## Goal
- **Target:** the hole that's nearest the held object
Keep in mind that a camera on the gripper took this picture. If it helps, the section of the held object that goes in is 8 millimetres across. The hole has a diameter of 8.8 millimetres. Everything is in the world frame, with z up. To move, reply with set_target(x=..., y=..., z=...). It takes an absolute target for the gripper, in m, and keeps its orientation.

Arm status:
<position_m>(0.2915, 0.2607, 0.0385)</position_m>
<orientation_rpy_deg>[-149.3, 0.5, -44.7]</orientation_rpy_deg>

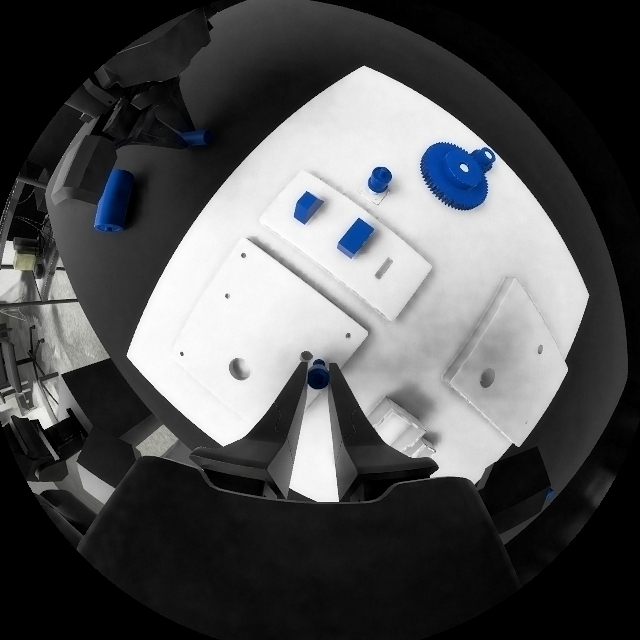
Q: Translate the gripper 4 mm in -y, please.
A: set_target(x=0.2915, y=0.2567, z=0.0385)
